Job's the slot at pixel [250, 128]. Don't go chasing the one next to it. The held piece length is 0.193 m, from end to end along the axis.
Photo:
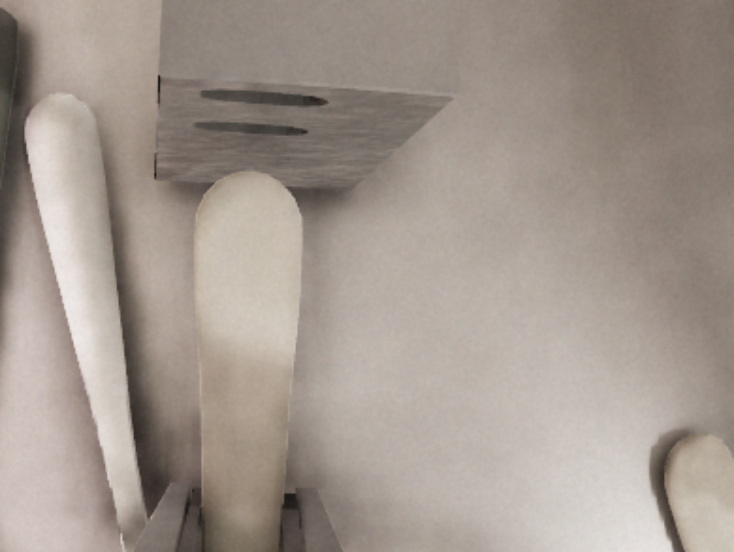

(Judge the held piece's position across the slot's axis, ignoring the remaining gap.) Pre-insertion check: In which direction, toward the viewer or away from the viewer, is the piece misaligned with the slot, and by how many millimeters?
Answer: Away from the viewer, 6.9 mm
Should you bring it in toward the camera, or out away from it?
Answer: In toward the camera
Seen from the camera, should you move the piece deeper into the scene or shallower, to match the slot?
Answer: Shallower
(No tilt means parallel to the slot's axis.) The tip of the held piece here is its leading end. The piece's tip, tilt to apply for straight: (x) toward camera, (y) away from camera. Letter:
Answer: y
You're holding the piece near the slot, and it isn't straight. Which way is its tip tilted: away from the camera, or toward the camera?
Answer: toward
